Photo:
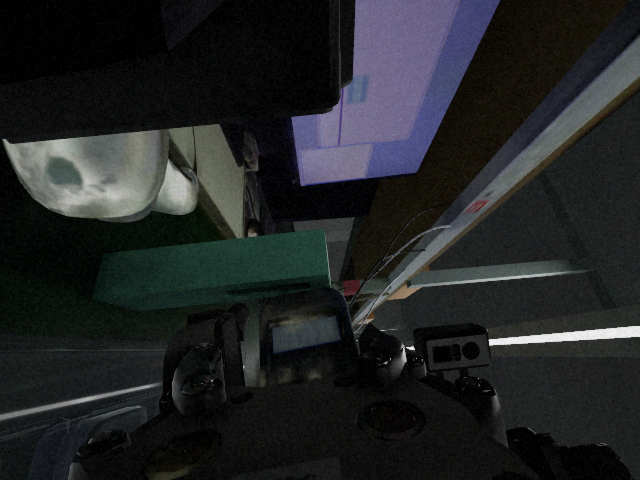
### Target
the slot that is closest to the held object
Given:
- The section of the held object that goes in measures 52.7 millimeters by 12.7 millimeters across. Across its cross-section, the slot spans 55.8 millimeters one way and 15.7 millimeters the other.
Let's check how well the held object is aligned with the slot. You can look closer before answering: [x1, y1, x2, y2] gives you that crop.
[150, 220, 390, 460]
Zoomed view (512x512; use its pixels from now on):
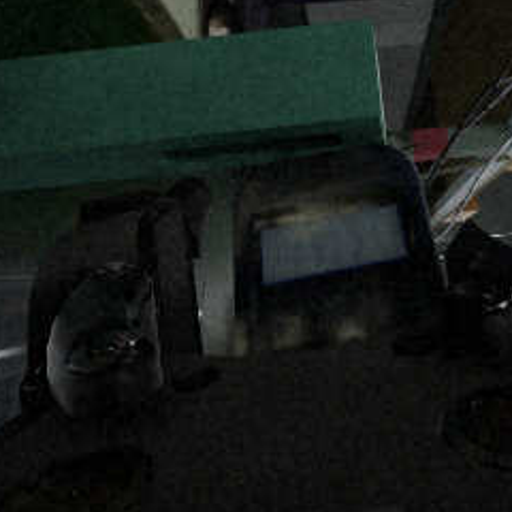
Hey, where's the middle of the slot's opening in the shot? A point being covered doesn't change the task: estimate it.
(247, 149)
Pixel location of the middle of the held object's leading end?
(322, 157)
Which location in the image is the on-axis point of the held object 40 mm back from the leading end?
(339, 298)
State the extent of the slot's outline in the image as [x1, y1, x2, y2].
[142, 132, 344, 165]
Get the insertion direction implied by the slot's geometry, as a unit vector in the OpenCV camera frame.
[-0.09, -0.91, 0.41]
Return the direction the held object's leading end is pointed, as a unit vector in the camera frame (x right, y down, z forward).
[-0.15, -0.76, 0.63]
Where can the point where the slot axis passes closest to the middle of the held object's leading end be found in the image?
(247, 161)
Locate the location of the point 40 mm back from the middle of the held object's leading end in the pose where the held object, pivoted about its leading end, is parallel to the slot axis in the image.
(331, 305)
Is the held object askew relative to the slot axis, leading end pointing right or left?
Left
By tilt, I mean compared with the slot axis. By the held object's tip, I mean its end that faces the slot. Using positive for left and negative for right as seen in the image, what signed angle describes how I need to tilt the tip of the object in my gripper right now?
-2°
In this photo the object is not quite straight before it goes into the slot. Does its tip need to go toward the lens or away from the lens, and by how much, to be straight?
Toward the lens, 15°
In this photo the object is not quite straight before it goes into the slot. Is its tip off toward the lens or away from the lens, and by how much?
Away from the lens, 15°
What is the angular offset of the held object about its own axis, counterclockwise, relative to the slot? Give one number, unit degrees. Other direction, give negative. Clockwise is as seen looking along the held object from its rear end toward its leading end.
0
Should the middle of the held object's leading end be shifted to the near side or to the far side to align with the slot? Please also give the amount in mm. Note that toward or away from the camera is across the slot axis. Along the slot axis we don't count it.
Can't tell exactly from this view: probably between 6.0 mm to the near side and 4.0 mm to the far side. I'd look again from closer, or from another side.
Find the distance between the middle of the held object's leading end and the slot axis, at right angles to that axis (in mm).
21.9 mm
